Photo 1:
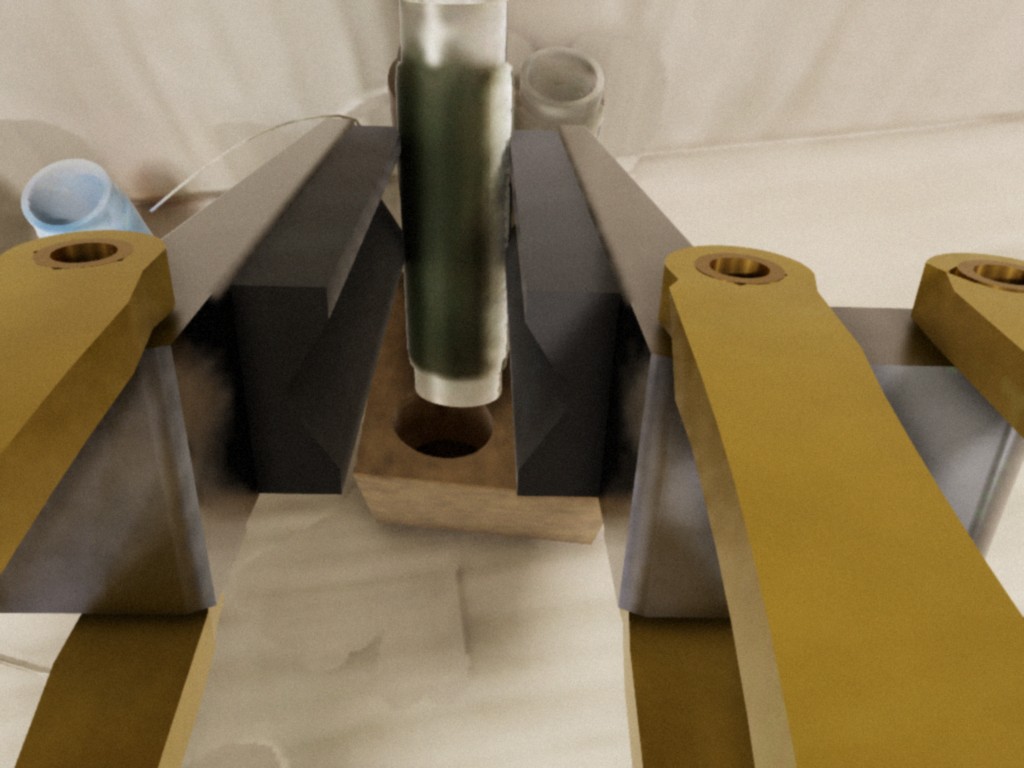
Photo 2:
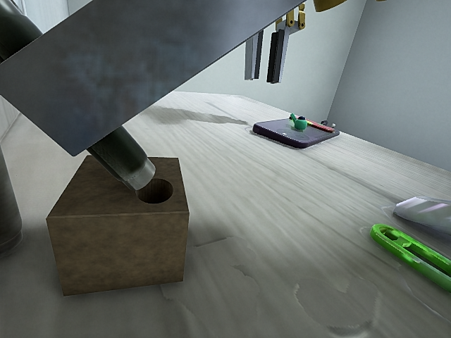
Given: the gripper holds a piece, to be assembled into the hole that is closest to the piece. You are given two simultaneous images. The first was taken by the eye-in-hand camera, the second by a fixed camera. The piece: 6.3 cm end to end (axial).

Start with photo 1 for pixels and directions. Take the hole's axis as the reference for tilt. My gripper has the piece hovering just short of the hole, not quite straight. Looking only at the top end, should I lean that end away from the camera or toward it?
Toward the camera.
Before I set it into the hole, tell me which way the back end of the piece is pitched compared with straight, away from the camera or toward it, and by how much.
Away from the camera by 35.9°
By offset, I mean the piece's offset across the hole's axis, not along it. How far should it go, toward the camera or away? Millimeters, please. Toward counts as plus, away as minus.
+4.0 mm
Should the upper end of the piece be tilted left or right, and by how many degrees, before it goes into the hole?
Left, 3.8 degrees
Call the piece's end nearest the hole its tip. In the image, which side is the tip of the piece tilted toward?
Left
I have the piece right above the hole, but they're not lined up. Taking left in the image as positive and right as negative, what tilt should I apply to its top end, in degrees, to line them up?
3.8°
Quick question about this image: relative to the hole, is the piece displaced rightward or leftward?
It's displaced rightward.
